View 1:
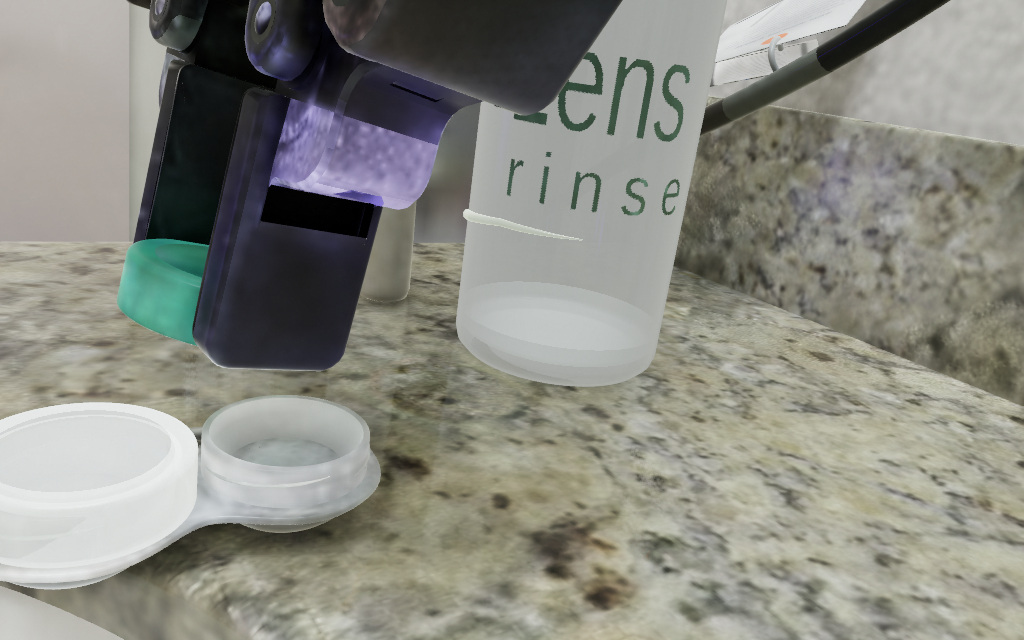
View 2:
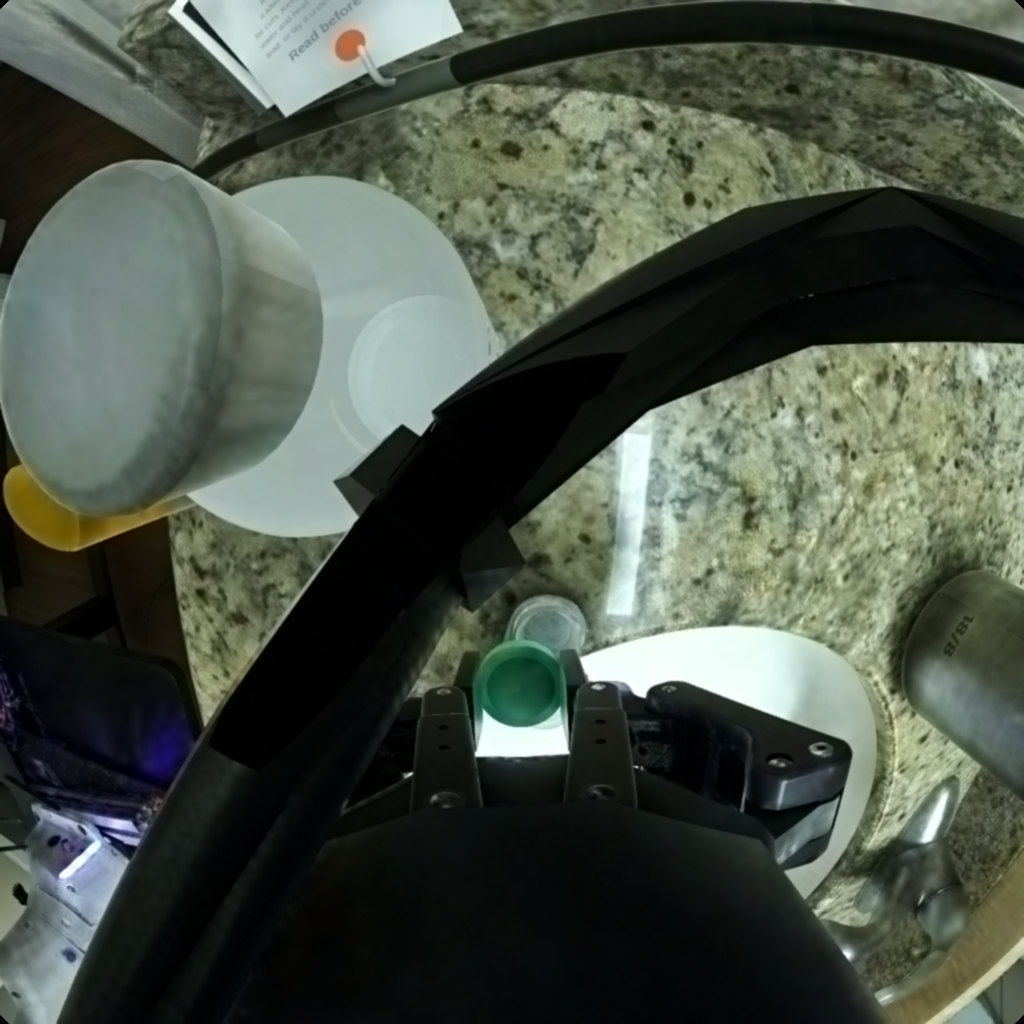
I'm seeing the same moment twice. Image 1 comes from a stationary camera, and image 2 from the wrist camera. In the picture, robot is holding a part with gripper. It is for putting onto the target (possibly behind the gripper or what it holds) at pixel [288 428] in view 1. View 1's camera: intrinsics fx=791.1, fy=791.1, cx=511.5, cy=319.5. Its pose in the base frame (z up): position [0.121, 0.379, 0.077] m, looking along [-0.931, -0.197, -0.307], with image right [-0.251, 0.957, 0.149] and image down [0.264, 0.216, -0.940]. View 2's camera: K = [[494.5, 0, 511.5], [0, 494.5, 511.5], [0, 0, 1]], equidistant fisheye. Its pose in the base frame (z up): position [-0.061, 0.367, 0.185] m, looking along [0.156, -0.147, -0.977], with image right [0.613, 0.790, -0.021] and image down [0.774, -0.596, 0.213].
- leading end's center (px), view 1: (220, 320)
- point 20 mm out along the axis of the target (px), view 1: (296, 314)
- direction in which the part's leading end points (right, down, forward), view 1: [-0.31, 0.93, 0.19]
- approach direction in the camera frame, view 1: [-0.15, 0.94, 0.31]
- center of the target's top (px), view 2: (547, 639)
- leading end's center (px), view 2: (520, 679)
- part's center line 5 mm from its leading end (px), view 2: (520, 684)
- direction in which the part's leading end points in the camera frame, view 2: [0.01, -0.02, 1.00]
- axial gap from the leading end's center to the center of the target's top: 16.0 mm
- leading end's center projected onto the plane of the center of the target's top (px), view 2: (520, 658)
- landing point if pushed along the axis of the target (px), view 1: (216, 410)
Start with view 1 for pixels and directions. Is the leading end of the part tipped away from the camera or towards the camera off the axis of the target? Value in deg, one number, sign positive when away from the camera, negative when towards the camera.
-3
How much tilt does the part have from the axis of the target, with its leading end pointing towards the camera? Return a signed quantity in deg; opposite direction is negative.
3
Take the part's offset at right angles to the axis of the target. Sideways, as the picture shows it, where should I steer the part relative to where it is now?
Further right
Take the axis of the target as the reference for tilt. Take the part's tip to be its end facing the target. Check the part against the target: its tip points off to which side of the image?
Left
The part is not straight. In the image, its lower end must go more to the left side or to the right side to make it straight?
right
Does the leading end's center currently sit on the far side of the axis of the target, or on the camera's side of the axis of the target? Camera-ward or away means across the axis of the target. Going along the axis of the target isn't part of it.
far side
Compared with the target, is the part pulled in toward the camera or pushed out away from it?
Pushed out
